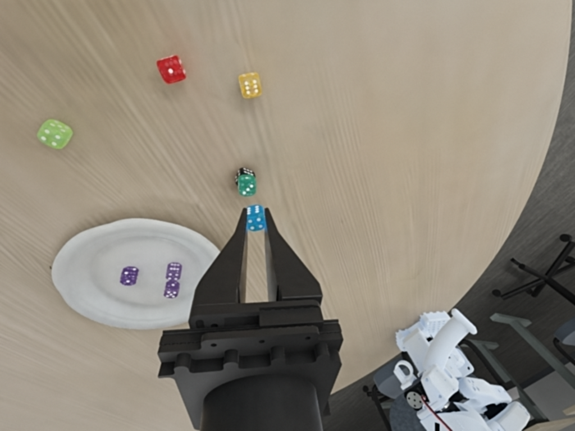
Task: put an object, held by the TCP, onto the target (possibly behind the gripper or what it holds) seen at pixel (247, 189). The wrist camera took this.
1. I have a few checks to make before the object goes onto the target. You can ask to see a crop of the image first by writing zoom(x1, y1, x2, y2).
zoom(190, 130, 290, 230)
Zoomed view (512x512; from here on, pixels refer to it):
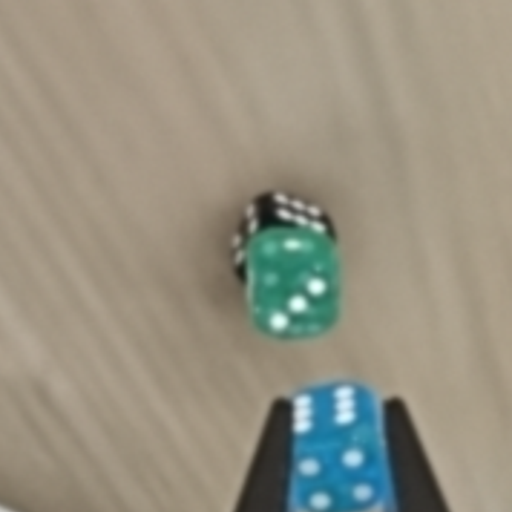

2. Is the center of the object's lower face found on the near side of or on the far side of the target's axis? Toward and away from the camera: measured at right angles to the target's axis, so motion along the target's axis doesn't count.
far side

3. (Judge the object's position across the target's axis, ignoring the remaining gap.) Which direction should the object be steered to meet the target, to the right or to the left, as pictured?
It should be steered to the left.

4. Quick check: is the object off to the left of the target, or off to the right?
It's off to the right.

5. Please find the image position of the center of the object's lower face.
(334, 421)

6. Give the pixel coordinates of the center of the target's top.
(297, 304)

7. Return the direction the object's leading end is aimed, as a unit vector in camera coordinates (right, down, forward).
[-0.11, -0.58, 0.81]

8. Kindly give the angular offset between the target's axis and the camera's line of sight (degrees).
30

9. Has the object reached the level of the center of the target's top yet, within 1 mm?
no

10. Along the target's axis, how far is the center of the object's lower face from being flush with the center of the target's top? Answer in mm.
30.0 mm

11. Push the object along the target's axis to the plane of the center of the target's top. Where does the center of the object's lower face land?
(310, 316)
